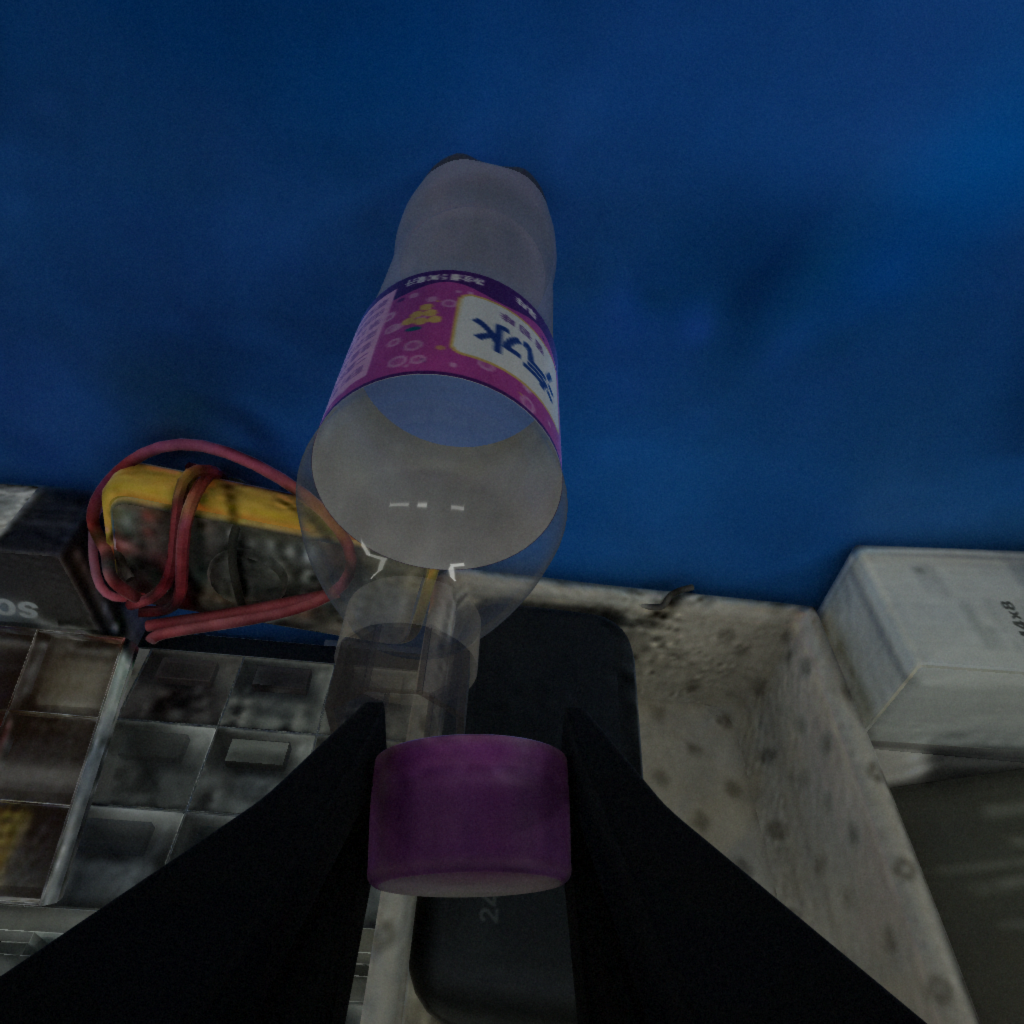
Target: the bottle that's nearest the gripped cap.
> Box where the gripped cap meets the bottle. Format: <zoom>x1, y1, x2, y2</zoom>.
<zoom>190, 430, 770, 1010</zoom>
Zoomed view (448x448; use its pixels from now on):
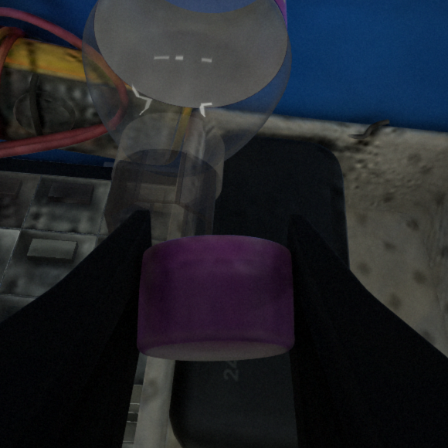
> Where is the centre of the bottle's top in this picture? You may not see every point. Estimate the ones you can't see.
(159, 228)
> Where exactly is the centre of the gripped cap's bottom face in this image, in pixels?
(217, 257)
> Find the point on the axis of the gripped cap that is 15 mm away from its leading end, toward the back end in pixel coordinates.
(216, 340)
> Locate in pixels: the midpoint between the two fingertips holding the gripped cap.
(219, 234)
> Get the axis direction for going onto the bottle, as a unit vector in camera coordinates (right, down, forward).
[0.03, -0.68, 0.73]
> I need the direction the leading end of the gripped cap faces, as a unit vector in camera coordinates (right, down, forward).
[-0.02, -0.81, 0.58]
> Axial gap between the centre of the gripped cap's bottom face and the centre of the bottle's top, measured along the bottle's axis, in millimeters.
8.3 mm
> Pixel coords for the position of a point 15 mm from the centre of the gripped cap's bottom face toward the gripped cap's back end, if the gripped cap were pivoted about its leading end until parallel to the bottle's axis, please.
(211, 335)
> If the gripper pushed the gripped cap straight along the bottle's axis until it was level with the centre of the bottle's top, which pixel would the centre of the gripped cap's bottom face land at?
(220, 220)
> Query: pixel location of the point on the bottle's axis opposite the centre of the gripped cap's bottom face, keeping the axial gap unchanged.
(153, 264)
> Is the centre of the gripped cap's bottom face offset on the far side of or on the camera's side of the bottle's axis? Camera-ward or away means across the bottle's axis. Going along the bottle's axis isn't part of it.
Camera's side
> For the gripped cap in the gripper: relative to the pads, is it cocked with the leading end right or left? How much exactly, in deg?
Left, 2.0°
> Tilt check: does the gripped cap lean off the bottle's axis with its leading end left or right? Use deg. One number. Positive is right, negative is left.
-4.6
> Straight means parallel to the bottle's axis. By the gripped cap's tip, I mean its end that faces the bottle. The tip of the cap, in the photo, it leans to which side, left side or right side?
left
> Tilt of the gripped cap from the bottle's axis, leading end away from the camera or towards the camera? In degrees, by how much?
Towards, 11.0°
